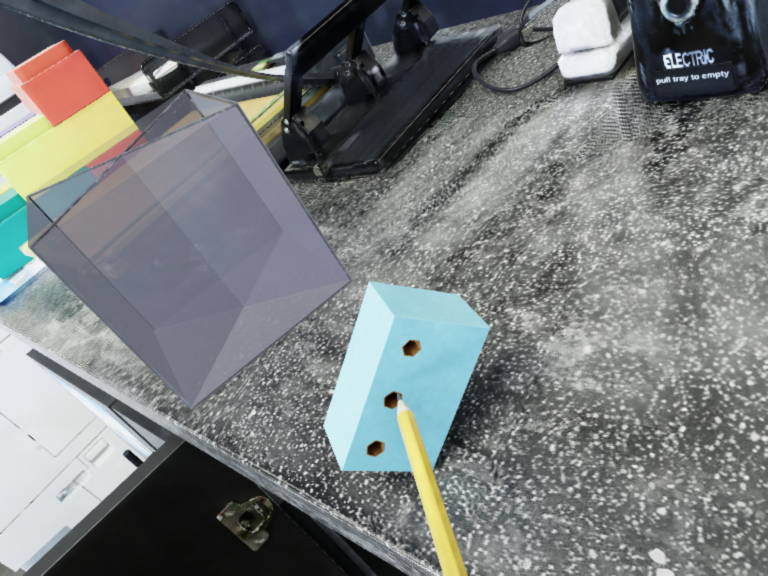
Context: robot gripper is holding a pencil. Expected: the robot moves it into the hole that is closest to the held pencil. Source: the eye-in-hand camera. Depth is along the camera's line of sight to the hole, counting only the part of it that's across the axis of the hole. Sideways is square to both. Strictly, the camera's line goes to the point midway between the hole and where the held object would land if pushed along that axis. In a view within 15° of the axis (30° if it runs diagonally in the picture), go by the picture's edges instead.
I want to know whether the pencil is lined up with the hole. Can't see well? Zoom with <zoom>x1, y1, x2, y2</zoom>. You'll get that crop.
<zoom>330, 340, 460, 470</zoom>
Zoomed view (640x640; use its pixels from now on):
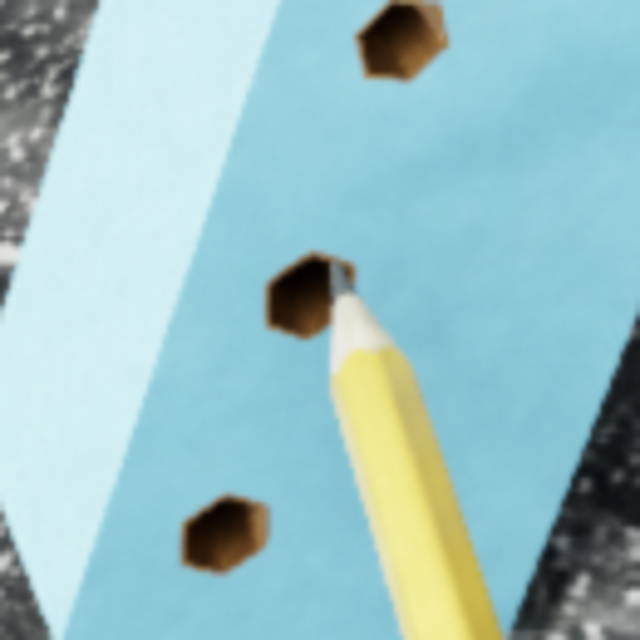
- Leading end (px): [334, 263]
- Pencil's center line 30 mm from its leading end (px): [411, 505]
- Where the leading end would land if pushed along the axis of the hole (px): [309, 221]
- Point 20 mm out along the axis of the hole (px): [390, 433]
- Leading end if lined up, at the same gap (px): [335, 338]

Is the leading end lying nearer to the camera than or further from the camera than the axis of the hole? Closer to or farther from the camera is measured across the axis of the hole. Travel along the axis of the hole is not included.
Nearer

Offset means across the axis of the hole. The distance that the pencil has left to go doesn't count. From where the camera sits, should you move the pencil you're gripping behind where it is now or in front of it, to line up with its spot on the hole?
Behind
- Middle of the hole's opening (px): [310, 295]
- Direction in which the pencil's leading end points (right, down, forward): [-0.18, -0.50, 0.85]

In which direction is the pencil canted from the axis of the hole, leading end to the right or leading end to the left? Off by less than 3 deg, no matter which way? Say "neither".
Right

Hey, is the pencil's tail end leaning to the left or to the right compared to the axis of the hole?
Left
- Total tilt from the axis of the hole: 9 deg
